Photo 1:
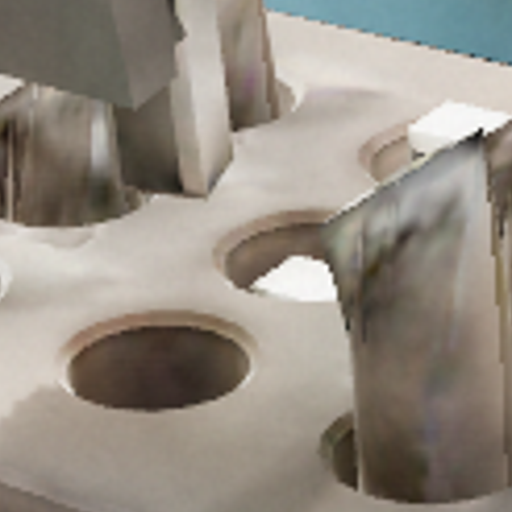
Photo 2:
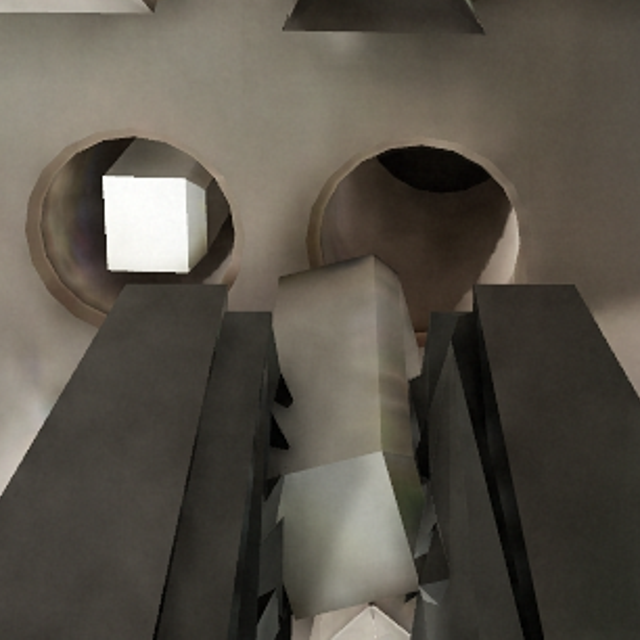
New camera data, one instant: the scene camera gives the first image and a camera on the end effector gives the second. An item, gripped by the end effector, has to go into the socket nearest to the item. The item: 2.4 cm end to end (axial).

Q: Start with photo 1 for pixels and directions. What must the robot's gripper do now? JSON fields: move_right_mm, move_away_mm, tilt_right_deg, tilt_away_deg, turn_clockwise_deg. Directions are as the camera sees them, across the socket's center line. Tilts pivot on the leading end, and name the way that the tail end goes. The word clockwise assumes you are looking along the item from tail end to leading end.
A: {"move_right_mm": -2.0, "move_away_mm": -2.0, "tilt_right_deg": 2, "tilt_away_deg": 6, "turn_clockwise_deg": 0}
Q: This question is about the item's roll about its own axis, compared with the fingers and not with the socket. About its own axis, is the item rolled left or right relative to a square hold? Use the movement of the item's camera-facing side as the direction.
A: right
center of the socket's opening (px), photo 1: (157, 360)
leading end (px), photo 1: (172, 178)
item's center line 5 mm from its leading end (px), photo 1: (163, 112)
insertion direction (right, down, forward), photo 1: [0.16, 0.91, 0.38]
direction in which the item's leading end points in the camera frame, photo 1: [0.21, 0.86, 0.46]
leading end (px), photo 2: (350, 315)
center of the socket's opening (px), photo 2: (418, 244)
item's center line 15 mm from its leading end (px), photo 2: (350, 438)
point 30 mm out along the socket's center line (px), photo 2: (373, 488)
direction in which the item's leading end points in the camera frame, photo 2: [-0.02, -0.29, 0.96]
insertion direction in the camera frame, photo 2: [0.08, -0.32, 0.94]
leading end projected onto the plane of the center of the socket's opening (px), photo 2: (371, 238)
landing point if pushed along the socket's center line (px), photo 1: (186, 343)
